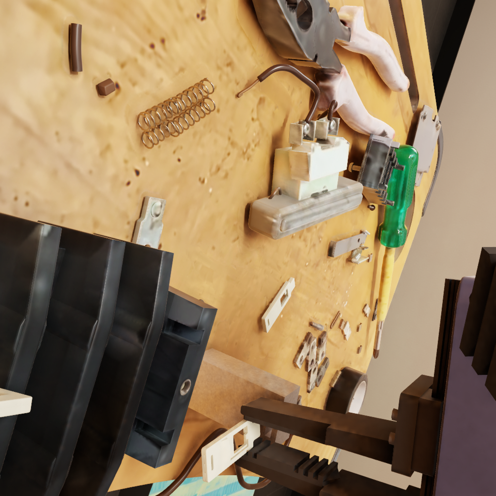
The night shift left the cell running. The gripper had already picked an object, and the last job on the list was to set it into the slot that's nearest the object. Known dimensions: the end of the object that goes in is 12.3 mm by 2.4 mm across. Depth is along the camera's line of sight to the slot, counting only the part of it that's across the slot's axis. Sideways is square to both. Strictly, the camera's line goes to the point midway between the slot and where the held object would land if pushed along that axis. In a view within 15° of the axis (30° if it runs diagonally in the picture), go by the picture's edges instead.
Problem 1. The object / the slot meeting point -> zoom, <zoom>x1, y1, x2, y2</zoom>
<zoom>170, 350, 290, 470</zoom>
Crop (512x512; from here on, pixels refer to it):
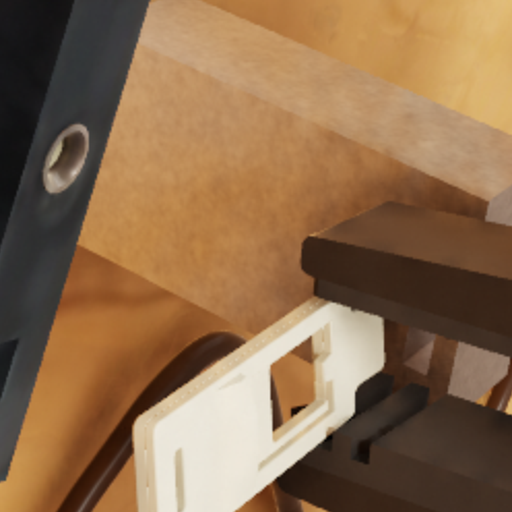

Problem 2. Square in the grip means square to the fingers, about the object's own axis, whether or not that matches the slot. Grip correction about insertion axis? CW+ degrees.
+7°

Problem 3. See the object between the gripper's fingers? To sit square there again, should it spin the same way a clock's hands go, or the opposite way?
It should spin the same way as a clock's hands, by 7°.

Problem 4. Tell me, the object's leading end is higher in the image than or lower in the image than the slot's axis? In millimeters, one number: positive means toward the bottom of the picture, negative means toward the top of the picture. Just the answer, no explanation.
-2

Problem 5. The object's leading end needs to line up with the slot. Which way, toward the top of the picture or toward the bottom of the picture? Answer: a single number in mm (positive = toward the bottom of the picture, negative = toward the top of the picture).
2

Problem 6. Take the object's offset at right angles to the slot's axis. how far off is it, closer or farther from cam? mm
closer, 2 mm

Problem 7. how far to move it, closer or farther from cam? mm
farther, 2 mm

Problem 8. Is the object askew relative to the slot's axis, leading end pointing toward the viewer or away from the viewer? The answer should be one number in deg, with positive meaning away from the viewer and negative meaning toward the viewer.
1

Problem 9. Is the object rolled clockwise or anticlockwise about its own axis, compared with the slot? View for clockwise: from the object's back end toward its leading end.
anticlockwise

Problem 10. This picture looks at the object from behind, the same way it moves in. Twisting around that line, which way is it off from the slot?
Counterclockwise.
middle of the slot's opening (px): (426, 312)
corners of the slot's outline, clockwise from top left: (425, 249), (451, 261), (426, 376), (401, 363)
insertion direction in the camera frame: [0.51, -0.06, 0.86]
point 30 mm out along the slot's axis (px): (270, 428)
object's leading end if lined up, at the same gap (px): (371, 353)
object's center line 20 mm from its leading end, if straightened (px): (264, 405)
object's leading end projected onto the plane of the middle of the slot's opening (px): (427, 287)
